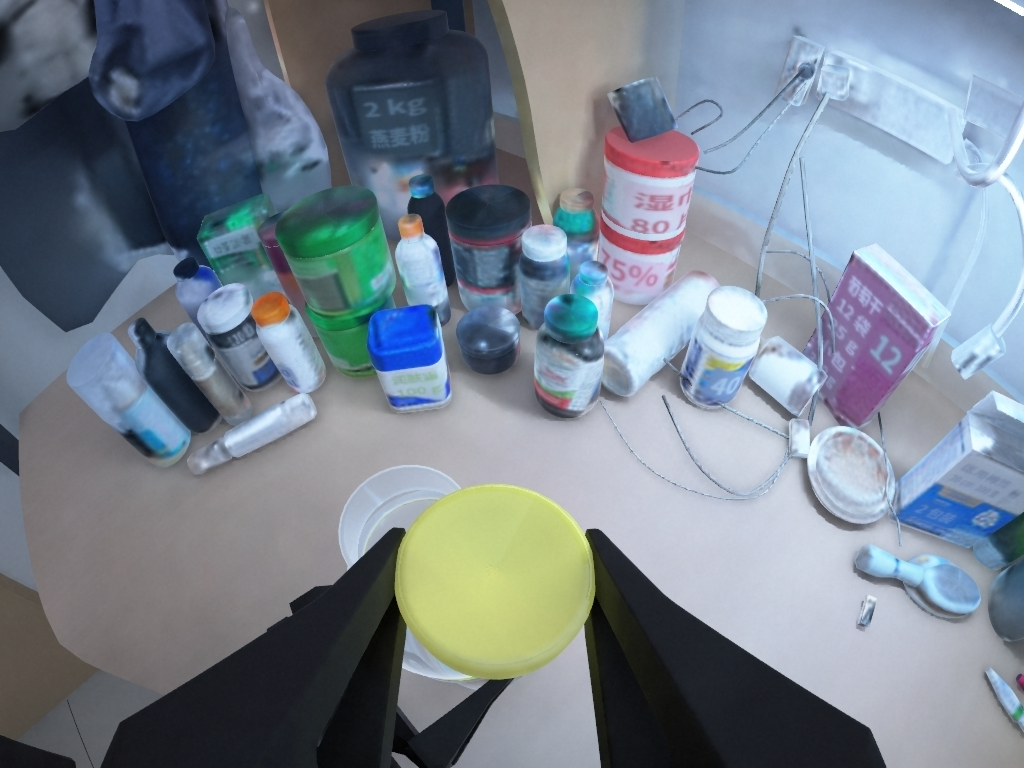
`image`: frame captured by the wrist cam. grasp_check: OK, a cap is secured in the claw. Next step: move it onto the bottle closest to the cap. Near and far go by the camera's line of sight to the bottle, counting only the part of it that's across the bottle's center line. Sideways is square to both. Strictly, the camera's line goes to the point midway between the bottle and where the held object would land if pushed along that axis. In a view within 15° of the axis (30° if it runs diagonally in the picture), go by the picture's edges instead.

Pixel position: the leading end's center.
[495, 592]

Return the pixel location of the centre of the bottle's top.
[403, 525]

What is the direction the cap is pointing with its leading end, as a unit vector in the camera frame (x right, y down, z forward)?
[-0.03, 0.64, 0.77]

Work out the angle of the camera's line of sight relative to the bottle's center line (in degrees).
26°

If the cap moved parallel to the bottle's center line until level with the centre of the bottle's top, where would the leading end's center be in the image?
[496, 596]

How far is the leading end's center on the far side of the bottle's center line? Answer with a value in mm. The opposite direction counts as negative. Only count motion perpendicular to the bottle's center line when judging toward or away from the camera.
-29.1

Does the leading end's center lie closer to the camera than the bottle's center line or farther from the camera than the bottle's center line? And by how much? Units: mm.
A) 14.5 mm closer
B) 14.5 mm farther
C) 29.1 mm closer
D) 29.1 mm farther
C

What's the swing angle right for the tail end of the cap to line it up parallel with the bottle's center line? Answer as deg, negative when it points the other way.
-5

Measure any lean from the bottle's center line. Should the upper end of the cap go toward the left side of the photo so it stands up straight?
Yes
